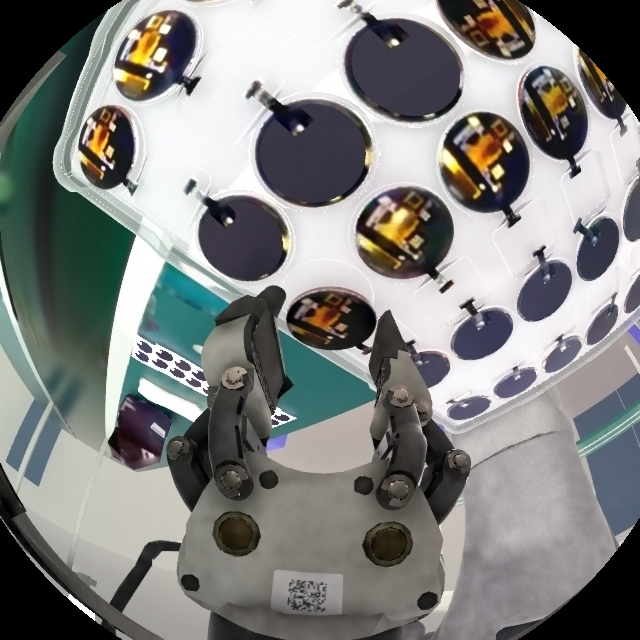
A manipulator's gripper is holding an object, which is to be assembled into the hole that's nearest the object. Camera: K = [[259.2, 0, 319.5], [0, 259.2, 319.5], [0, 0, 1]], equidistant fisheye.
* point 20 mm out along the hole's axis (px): x=324, y=329
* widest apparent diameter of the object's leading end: 90 px
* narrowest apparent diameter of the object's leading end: 60 px
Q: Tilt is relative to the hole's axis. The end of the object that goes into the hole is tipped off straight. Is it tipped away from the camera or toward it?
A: toward
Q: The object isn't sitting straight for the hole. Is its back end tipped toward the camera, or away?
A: Away
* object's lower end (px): x=331, y=319
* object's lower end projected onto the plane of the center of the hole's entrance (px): x=331, y=311
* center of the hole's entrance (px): x=326, y=302
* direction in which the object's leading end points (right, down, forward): [0.05, -0.74, 0.66]
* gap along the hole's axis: 6.7 mm
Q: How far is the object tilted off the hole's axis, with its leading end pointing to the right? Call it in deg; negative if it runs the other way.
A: -0.9
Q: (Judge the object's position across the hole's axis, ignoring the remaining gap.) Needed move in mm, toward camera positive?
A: 6.0 mm
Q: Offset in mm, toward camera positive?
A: -6.0 mm
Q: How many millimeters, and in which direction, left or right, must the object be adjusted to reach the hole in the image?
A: 3.1 mm, left
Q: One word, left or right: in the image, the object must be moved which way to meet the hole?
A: left
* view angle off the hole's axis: 38.5°
